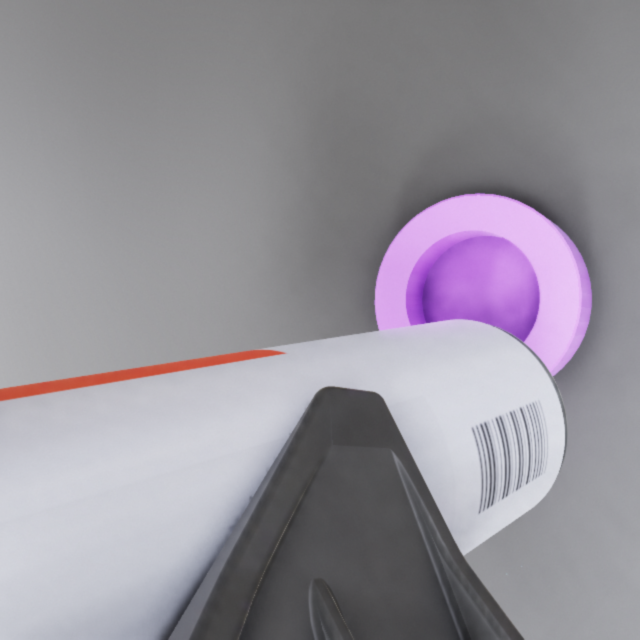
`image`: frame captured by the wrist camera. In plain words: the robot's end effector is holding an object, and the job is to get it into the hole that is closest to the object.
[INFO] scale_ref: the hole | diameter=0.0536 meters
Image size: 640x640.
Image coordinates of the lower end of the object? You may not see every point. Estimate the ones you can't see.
(471, 417)
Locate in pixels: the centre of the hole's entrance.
(469, 298)
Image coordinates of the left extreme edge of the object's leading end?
(392, 406)
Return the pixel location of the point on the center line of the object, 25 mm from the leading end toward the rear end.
(417, 438)
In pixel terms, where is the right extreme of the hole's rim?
(539, 297)
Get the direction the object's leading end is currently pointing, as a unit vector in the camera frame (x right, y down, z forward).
[0.68, -0.08, 0.73]
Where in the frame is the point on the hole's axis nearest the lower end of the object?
(382, 290)
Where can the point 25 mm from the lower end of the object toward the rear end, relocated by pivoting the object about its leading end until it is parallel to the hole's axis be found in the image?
(438, 432)
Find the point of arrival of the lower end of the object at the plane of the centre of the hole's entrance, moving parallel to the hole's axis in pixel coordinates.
(536, 387)
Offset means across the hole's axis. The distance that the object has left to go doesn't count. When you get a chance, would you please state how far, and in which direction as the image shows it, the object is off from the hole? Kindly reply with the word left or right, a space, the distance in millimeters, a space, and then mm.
right 25.5 mm
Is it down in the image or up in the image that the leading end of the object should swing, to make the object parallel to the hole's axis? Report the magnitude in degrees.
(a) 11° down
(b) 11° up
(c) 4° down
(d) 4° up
c
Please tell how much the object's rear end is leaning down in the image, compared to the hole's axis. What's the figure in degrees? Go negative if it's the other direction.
4
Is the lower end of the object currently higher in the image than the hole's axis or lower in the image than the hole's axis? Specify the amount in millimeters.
Lower, 33.8 mm
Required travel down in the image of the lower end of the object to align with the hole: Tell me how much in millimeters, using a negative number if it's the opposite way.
-33.8
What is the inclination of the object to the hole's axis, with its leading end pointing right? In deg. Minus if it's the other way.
13
